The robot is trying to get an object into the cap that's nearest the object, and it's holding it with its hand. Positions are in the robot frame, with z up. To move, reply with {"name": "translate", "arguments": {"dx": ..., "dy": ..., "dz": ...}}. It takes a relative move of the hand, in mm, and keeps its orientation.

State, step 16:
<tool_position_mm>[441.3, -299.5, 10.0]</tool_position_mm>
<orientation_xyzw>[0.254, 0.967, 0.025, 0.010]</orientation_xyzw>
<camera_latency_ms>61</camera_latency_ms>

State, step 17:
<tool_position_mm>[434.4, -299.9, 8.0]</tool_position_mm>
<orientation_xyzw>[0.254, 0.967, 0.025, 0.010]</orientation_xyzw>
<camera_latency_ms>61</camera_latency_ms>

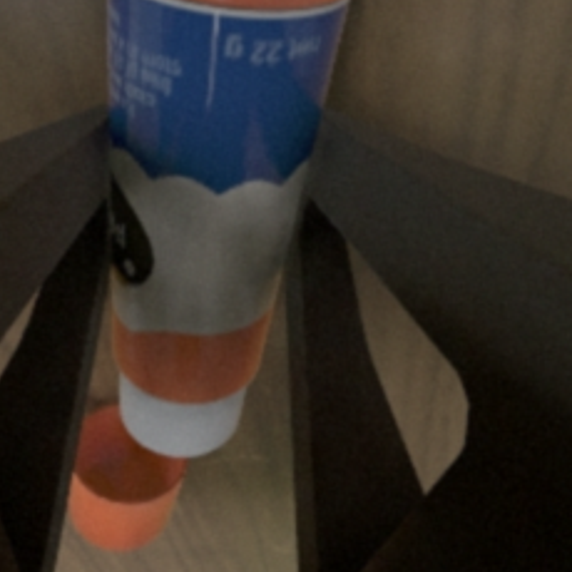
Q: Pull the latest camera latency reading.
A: 61 ms
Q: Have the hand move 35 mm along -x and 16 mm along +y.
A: {"name": "translate", "arguments": {"dx": -35.0, "dy": 16.0, "dz": 0.0}}
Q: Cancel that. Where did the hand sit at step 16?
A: [441.3, -299.5, 10.0]
